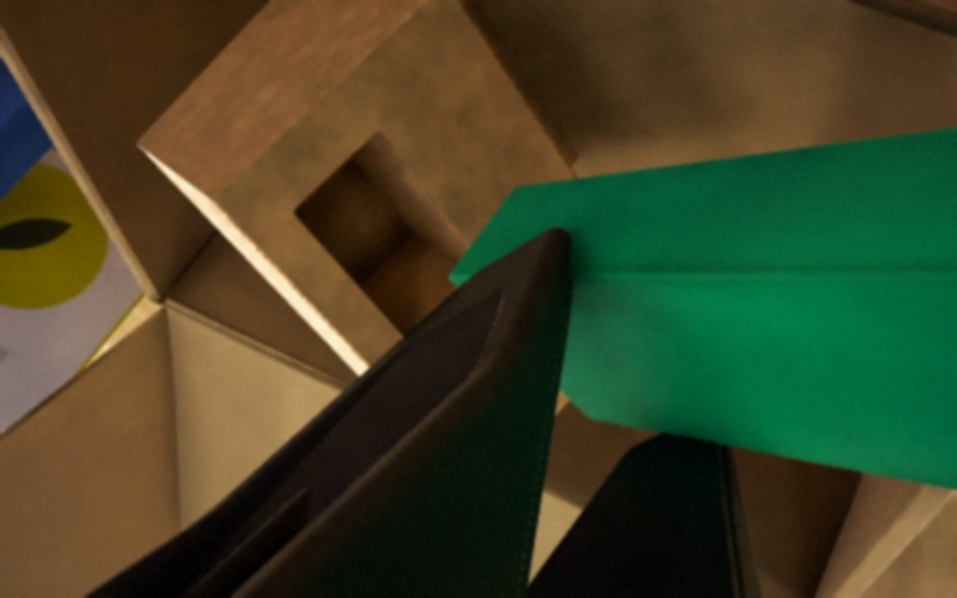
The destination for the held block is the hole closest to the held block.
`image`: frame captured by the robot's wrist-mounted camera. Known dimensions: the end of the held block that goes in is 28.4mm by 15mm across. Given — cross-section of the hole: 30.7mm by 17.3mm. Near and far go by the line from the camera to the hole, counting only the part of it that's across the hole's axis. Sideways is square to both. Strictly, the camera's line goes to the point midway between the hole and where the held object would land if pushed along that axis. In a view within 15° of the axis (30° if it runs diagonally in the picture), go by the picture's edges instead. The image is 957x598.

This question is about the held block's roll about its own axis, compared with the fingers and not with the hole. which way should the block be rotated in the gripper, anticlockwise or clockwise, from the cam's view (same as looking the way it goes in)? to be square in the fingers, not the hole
clockwise

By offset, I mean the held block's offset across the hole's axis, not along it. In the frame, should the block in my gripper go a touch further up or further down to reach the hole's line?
down

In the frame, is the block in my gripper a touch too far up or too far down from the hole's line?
up

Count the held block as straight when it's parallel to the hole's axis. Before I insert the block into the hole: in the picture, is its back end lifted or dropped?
Lifted

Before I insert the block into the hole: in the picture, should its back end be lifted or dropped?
Dropped

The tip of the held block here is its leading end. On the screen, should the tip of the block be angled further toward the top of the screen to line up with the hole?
Yes

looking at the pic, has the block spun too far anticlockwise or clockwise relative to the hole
anticlockwise

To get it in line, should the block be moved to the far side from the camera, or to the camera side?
To the camera side, 5 mm.

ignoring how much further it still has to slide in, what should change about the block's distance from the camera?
make it closer

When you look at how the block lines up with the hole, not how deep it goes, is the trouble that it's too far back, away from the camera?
Yes
